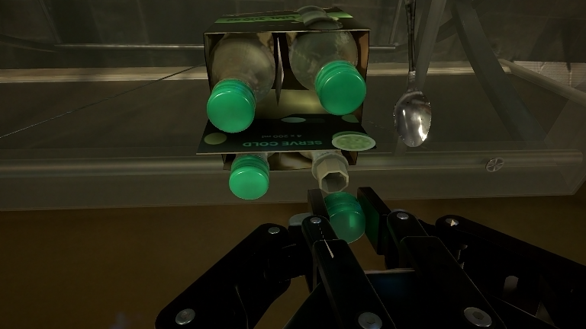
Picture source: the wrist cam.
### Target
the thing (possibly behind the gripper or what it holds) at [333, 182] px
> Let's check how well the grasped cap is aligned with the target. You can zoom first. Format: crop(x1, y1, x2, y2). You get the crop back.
crop(290, 130, 390, 230)
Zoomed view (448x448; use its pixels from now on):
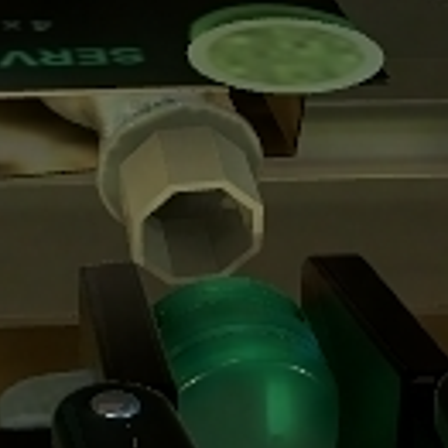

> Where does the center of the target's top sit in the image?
(196, 234)

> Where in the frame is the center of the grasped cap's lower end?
(217, 353)

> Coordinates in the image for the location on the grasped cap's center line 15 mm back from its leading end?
(241, 428)

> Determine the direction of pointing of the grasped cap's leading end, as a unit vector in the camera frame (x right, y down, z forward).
[-0.05, -0.47, 0.88]

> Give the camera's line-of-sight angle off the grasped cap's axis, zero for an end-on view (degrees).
39°

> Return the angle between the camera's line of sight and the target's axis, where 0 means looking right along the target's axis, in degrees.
41°

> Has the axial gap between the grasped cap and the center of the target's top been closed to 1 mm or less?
No

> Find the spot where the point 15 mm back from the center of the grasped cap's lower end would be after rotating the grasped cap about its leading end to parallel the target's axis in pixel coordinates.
(240, 440)

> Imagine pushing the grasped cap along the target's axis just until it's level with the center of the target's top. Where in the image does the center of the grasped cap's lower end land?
(188, 246)

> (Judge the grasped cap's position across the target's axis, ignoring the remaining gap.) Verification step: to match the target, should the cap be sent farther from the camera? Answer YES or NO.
NO

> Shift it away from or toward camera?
Toward

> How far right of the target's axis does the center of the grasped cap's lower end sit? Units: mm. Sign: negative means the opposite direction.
-1.6

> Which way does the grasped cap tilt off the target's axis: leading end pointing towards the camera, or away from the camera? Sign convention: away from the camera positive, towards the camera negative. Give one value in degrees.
+7

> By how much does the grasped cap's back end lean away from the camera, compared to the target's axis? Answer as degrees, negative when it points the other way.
-7
